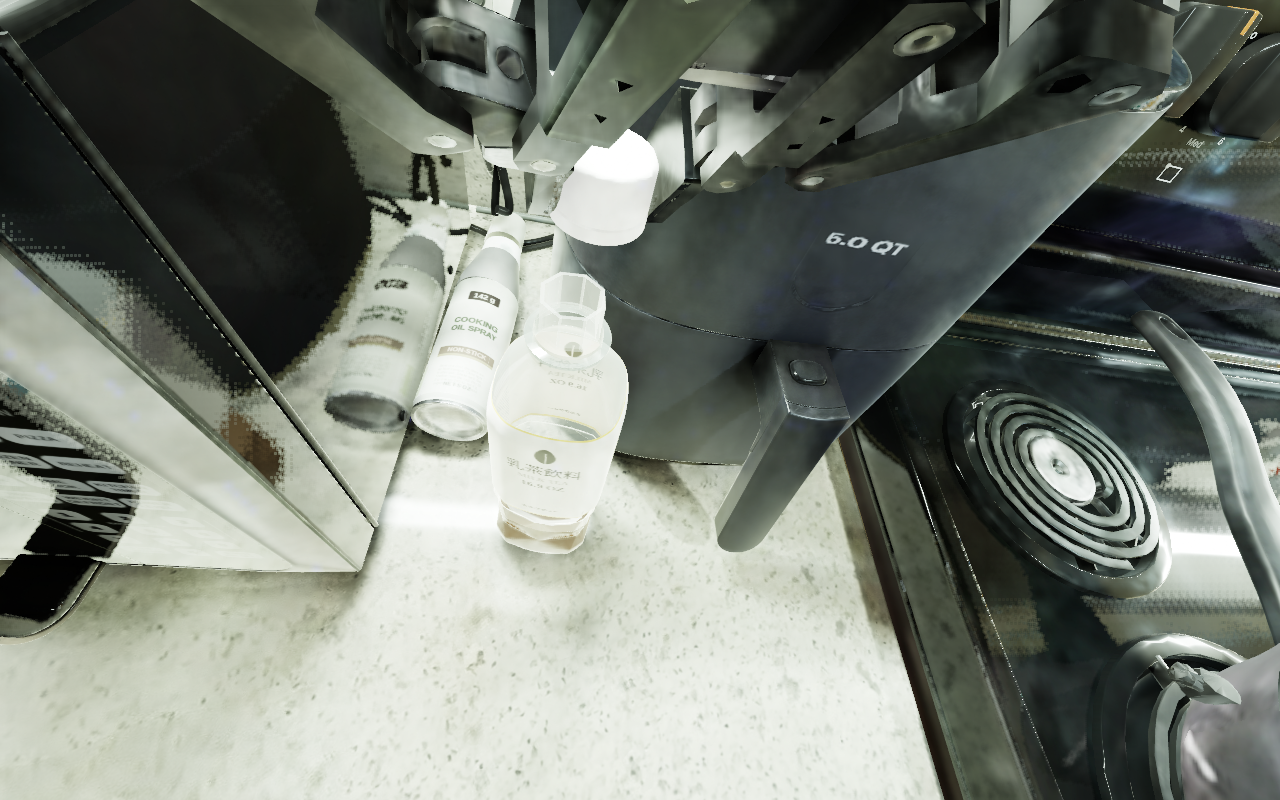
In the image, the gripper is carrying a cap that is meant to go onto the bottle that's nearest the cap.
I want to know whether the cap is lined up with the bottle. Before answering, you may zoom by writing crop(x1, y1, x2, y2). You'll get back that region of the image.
crop(430, 110, 720, 400)
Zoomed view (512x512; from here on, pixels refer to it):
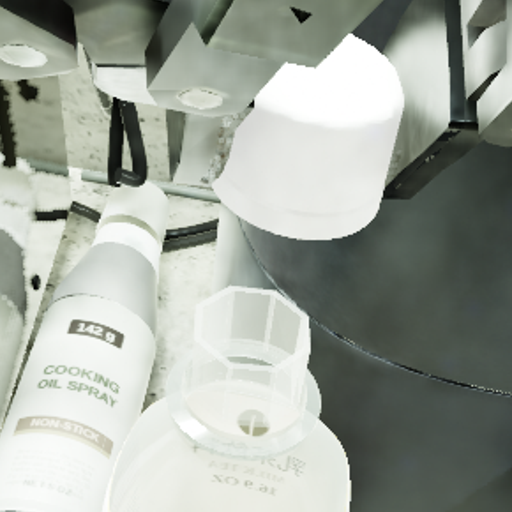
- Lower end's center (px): (295, 182)
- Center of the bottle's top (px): (252, 327)
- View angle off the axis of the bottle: 46 degrees
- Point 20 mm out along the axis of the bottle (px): (263, 244)
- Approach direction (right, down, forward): [-0.21, 0.55, 0.81]
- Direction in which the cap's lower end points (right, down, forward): [-0.23, 0.54, 0.81]
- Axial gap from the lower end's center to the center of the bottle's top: 30.8 mm
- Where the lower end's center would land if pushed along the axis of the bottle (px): (274, 317)
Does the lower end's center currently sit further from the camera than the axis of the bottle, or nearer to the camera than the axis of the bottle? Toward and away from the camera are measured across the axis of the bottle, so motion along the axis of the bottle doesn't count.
Further
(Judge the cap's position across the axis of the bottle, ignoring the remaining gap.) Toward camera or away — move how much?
3.7 mm toward the camera.
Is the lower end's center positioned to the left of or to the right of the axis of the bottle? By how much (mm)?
Right, 4.0 mm
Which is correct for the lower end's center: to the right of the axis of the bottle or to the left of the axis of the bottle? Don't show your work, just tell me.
Right
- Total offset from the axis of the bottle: 5.4 mm
